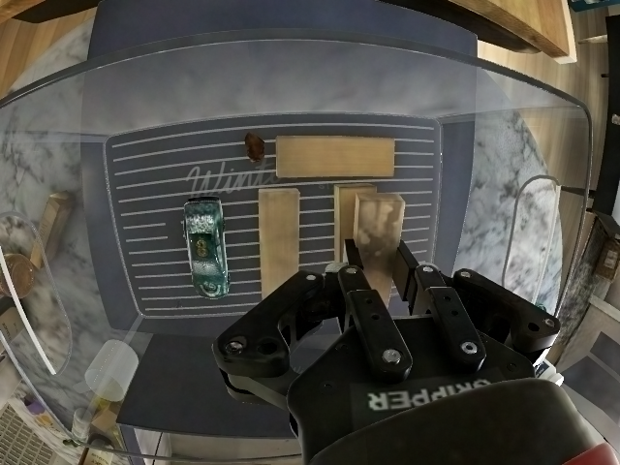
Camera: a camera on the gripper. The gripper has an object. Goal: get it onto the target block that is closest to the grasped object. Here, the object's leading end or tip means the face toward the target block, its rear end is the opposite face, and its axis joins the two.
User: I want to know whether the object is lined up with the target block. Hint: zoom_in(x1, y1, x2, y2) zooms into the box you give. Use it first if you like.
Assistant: zoom_in(280, 140, 460, 320)
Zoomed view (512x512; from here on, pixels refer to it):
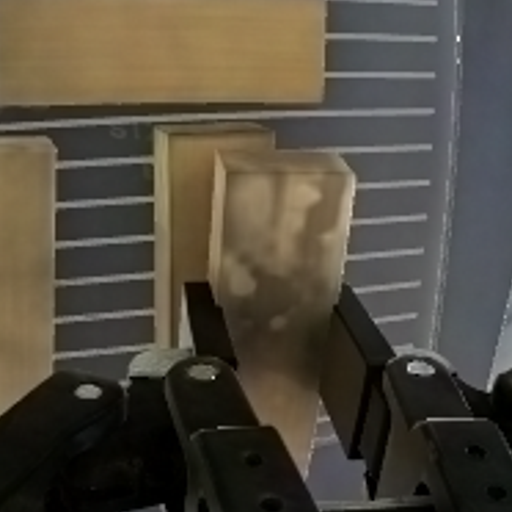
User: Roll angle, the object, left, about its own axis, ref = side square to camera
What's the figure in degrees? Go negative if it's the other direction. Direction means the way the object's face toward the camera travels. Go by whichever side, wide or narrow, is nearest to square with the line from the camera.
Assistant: -22.8
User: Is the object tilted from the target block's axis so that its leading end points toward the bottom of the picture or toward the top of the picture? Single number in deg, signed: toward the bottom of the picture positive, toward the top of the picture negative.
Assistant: -8.0
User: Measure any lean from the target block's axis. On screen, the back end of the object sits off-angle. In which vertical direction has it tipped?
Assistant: Down
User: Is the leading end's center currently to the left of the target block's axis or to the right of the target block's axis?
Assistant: Right
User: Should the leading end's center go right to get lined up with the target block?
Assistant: No
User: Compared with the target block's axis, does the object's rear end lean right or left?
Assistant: Left
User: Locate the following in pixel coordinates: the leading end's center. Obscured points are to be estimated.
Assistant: (260, 313)
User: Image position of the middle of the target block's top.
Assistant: (221, 292)
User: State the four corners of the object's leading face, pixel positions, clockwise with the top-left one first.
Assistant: (215, 147), (336, 150), (293, 447), (192, 449)
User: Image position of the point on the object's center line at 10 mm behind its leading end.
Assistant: (268, 337)
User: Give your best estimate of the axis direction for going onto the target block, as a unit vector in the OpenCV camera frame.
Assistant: [-0.16, -0.30, 0.94]
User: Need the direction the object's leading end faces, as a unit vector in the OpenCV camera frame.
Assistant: [0.02, -0.43, 0.90]
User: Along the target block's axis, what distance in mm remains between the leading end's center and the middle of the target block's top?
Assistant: 14.6 mm
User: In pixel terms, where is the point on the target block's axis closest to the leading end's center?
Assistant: (242, 314)
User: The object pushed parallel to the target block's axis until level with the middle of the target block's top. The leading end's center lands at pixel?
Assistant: (238, 291)
